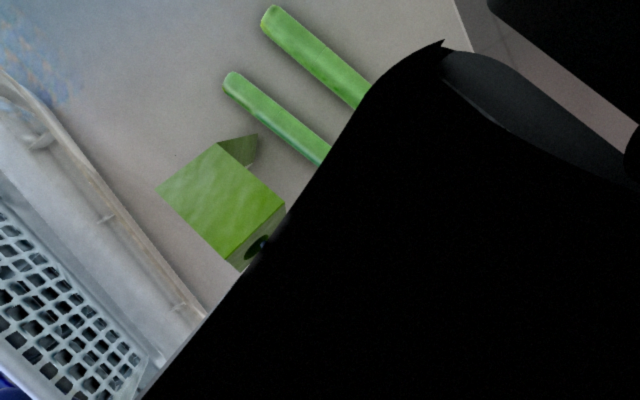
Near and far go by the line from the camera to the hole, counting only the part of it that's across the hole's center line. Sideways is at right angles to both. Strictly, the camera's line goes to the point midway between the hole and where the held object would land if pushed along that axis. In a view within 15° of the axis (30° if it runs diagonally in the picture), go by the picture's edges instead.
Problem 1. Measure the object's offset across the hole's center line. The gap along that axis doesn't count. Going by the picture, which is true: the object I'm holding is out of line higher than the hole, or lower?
higher
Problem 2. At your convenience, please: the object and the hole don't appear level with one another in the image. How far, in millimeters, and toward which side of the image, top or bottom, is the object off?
Toward the top, 3 mm
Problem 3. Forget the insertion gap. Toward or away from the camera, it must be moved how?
Away from the camera
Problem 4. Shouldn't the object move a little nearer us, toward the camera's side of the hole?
No
